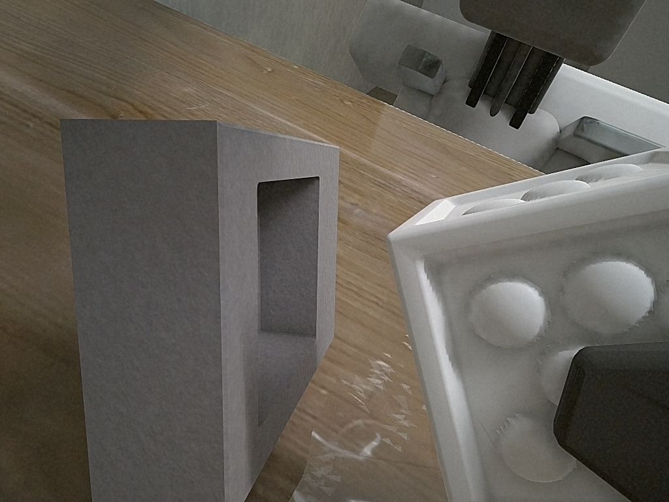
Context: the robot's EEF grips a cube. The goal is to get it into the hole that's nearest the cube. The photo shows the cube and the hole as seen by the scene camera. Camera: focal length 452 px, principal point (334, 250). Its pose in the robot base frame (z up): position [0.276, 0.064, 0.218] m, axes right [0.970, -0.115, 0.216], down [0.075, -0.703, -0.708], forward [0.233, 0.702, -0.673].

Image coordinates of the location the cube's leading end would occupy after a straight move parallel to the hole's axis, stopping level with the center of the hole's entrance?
(271, 318)
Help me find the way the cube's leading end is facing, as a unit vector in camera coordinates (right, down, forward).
[-0.91, 0.19, 0.38]
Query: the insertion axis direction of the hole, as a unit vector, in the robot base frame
[-0.91, 0.29, -0.29]
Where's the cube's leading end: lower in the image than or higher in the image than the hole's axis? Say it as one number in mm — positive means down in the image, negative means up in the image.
10
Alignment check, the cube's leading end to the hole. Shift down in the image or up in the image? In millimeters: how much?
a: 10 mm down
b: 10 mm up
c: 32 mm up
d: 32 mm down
b
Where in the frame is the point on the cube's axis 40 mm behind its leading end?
(662, 309)
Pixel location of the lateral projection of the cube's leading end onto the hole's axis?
(440, 293)
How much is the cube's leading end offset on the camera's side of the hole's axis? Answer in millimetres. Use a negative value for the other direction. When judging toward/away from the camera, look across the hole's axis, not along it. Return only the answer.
16
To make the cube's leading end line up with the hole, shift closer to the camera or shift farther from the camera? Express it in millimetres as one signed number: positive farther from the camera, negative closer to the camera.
16
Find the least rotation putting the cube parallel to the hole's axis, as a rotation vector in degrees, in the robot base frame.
[6, 18, -1]
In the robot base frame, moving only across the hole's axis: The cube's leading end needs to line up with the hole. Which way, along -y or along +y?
+y
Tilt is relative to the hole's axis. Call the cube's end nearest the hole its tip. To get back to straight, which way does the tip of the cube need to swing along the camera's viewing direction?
Toward the camera
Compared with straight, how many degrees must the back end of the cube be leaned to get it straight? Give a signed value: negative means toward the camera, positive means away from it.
+13°
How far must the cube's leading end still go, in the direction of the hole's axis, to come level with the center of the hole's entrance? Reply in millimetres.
38 mm
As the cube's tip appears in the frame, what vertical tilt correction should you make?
Tip tilted up
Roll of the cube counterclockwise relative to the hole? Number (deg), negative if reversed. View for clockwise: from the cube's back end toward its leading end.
1
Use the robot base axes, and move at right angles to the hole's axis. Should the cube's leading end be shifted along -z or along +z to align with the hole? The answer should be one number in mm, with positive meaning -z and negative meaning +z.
5
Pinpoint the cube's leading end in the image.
(441, 335)
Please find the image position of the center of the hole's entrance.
(294, 281)
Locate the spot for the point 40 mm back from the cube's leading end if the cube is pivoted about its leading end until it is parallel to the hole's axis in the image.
(649, 355)
